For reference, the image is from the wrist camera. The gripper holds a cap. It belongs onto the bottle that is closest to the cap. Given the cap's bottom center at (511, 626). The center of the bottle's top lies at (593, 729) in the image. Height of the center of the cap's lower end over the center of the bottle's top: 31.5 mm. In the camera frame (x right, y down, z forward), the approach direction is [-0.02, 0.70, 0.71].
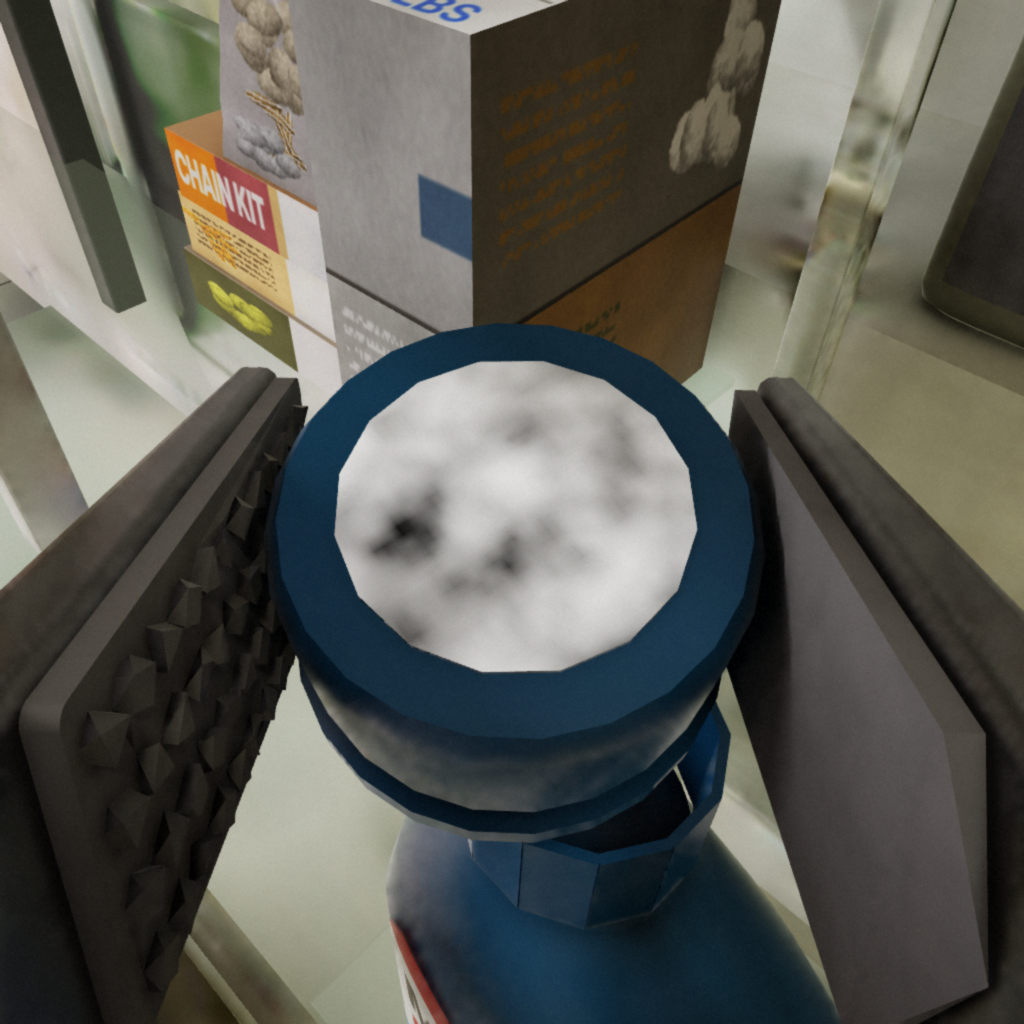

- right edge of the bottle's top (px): (730, 746)
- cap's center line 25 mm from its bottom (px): (515, 501)
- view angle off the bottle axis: 31 deg
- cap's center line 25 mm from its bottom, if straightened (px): (518, 440)
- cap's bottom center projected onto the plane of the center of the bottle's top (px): (505, 777)
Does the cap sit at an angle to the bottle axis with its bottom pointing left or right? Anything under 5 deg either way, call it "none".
none
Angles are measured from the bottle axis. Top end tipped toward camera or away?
toward
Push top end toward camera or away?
away
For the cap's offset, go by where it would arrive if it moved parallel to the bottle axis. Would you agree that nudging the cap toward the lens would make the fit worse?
Yes
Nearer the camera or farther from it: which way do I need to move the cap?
Farther from it.
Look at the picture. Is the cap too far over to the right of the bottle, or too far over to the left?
left
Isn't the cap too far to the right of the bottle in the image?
No
